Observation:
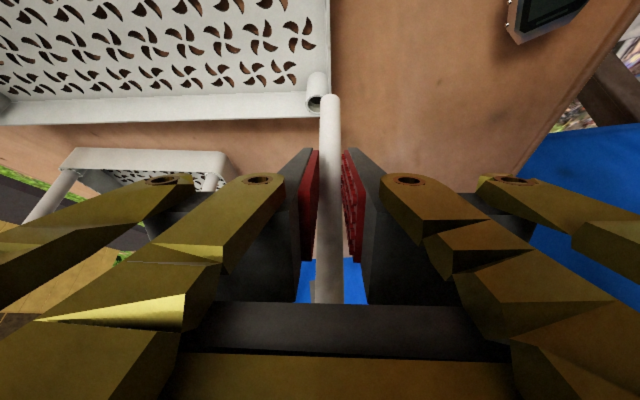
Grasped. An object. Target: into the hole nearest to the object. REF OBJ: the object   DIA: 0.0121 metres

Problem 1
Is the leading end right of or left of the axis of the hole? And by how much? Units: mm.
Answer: 8 mm right
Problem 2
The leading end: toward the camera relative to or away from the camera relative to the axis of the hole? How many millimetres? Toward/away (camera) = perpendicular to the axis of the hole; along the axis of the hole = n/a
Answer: 10 mm toward
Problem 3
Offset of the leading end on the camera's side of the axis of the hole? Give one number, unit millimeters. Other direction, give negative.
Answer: 10
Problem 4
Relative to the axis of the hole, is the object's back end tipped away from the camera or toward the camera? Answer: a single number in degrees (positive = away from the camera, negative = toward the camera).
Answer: 6
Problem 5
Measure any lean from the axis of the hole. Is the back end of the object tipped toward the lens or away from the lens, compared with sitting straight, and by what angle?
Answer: Away from the lens, 6°
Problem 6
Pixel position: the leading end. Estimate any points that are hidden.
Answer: (330, 101)
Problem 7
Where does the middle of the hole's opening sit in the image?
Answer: (317, 105)
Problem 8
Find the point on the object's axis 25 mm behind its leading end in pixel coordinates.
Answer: (330, 134)
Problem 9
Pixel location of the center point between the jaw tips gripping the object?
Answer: (330, 173)
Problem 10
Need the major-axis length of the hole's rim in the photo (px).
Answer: 18
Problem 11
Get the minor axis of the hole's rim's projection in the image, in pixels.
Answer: 16
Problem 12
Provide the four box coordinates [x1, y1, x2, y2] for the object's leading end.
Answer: [320, 93, 340, 109]
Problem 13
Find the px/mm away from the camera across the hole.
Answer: 1.3
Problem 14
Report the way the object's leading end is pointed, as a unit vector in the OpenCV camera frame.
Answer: [0.02, -0.92, 0.39]
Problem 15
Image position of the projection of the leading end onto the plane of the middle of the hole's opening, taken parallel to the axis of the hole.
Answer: (330, 92)
